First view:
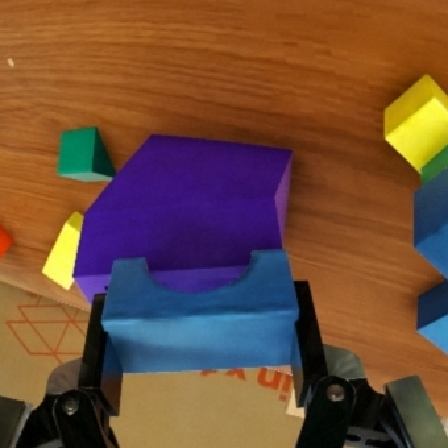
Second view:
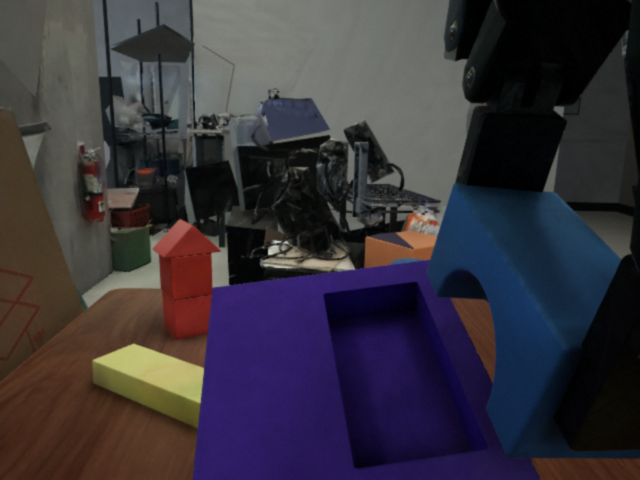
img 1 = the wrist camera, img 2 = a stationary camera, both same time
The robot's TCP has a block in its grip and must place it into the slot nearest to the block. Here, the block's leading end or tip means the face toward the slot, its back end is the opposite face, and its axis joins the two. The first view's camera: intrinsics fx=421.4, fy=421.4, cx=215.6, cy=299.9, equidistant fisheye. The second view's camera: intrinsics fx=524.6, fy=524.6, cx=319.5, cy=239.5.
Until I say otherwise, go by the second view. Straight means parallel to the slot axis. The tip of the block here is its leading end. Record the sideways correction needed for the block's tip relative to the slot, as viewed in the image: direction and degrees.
Right, 12°

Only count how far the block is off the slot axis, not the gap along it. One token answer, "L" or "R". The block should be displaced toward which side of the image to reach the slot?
L

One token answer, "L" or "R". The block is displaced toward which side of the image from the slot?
R

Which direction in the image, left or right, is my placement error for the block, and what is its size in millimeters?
Right, 30 mm

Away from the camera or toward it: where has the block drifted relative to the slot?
Toward it

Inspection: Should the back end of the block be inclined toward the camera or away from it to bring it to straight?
The back end should be inclined 4° toward the camera.
